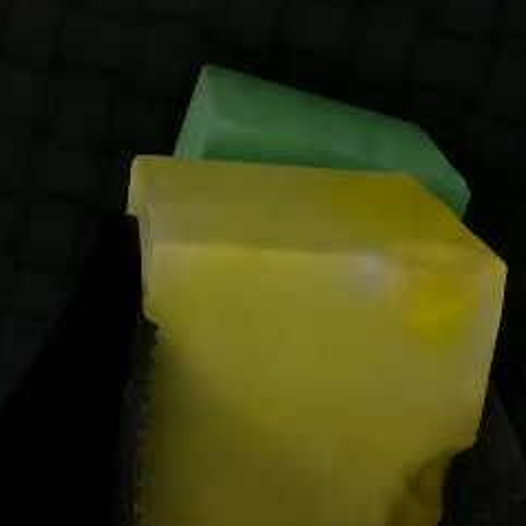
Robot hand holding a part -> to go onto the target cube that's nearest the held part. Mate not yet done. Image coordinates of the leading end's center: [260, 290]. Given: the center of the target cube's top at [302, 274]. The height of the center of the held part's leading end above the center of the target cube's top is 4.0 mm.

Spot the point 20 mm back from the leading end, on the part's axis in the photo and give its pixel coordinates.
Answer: [285, 353]
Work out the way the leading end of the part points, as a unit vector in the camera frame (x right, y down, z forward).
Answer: [-0.08, -0.28, 0.96]
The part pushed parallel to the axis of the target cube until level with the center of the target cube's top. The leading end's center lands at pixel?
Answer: [258, 278]
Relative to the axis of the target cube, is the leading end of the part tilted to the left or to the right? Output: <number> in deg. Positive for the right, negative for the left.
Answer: -5
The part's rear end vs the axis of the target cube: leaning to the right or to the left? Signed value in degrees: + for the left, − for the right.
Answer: -5
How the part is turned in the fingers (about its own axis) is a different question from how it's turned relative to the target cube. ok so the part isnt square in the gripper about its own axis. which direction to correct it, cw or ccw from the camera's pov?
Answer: cw
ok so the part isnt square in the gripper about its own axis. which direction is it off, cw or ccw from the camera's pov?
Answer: ccw
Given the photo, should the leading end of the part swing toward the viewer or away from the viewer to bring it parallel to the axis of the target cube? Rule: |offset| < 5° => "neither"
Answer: neither
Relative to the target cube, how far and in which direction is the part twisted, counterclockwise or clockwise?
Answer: It's twisted 12° counterclockwise.
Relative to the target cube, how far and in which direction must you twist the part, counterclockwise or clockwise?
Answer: Twist it 12° clockwise.
